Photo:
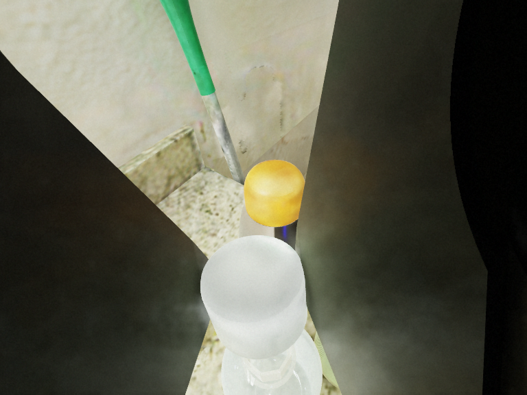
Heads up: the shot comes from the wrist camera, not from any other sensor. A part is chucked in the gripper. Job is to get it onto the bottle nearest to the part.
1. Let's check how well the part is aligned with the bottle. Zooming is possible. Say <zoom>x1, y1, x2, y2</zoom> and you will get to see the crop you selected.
<zoom>150, 185, 360, 395</zoom>
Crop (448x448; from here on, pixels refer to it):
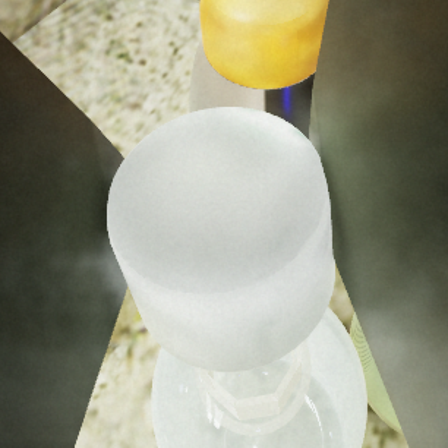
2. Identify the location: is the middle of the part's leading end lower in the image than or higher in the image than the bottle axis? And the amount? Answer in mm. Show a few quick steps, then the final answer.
Leading end at (234, 265), bottle at (248, 346)
Gap along the axis ≈ 56.8 mm
Pushed straight on, it lands at (253, 359)
Its miss has a component of 13.6 px down in the image
Scale that way ≈ 5.12 px/mm
Offset = 13.6 / 5.12 = 2.7 mm
Answer: Lower, 2.7 mm
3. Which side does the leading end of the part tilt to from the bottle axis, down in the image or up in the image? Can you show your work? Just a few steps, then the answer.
Leading end at (234, 265)
10 mm back along its center line: (224, 225)
If it were straight, that would be at (228, 237)
The difference has a component of 13.1 px up in the image
At about 7.37 px/mm, that's 13.1 / 7.37 = 1.8 mm
Its top leans asin(1.8 / 10) = 10° that way, so its leading end points down in the image
Answer: Down
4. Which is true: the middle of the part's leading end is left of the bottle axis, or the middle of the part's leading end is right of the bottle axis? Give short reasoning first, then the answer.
Leading end at (234, 265), bottle at (248, 346)
Gap along the axis ≈ 56.8 mm
Pushed straight on, it lands at (253, 359)
Its miss has a component of 5.0 px right
Scale that way ≈ 4.59 px/mm
Offset = 5.0 / 4.59 = 1.1 mm
Answer: Right
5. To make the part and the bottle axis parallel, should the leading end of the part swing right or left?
Left
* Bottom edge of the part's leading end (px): (230, 373)
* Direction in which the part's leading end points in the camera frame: [0.12, 0.78, 0.61]
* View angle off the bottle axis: 13 degrees
